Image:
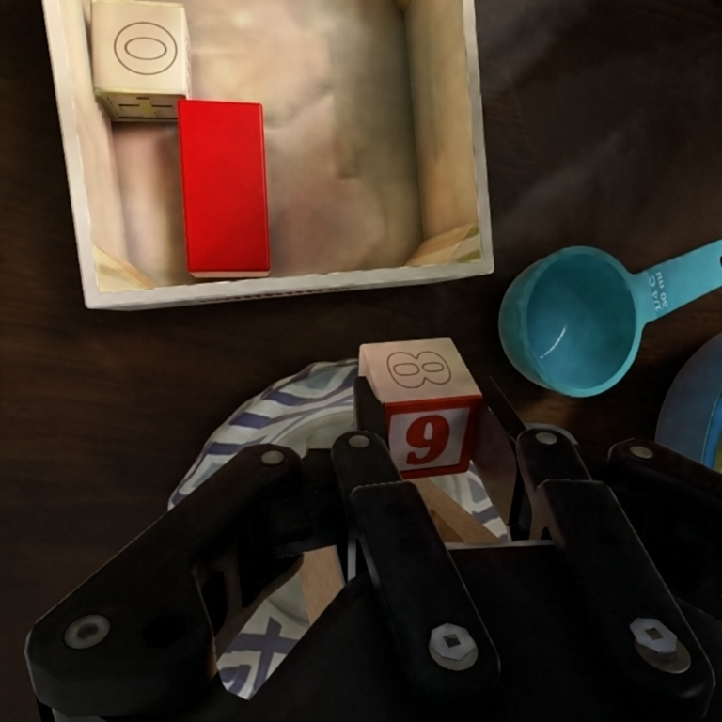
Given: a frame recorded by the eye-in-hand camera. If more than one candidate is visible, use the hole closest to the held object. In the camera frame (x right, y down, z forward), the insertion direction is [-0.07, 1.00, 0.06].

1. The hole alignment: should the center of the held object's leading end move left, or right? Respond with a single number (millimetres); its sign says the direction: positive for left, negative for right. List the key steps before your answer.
Leading end at (409, 443), hole at (403, 524)
Gap along the axis ≈ 25.8 mm
Pushed straight in, it lands at (402, 524)
Its miss has a component of 0.7 px left
Scale that way ≈ 3.2 px/mm
Offset = 0.7 / 3.2 = 0.2 mm
Answer: -0.2

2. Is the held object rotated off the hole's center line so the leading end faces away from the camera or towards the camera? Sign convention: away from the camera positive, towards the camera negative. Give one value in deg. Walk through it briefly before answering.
If it were straight, the held object would be seen about 79° from end-on
It's seen about 47° from end-on
Its tail end leans 79 - 47 = 32° towards the camera, so its leading end points away from the camera
Answer: +32

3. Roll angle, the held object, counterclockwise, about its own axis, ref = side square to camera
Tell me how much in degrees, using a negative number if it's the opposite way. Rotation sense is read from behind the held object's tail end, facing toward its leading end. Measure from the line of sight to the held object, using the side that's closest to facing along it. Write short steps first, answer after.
Across its leading end, its midline runs from (364, 448) to (452, 438)
Square to the camera, that would run from (363, 436) to (455, 449)
So it's rolled about 20° counterclockwise
Answer: +20

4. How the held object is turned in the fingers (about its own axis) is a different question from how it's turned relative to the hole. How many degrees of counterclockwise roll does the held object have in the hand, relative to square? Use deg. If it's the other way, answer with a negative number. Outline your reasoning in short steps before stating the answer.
Across its leading end, its midline runs from (364, 448) to (452, 438)
Square in the fingers, that would run from (363, 443) to (454, 442)
So it's rolled about 8° counterclockwise
Answer: +8

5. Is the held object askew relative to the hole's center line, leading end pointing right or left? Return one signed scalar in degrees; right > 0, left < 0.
-2

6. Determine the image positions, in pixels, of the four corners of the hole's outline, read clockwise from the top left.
(347, 508), (432, 508), (467, 543), (367, 544)

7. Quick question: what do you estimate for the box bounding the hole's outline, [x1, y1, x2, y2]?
[347, 508, 467, 544]

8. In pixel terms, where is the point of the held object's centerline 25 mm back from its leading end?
(417, 379)

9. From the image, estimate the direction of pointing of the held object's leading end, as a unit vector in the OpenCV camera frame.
[-0.04, 0.81, 0.58]

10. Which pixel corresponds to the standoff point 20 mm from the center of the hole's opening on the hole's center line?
(408, 461)

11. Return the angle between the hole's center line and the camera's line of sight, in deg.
71°

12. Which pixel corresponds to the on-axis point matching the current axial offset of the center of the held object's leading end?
(409, 443)
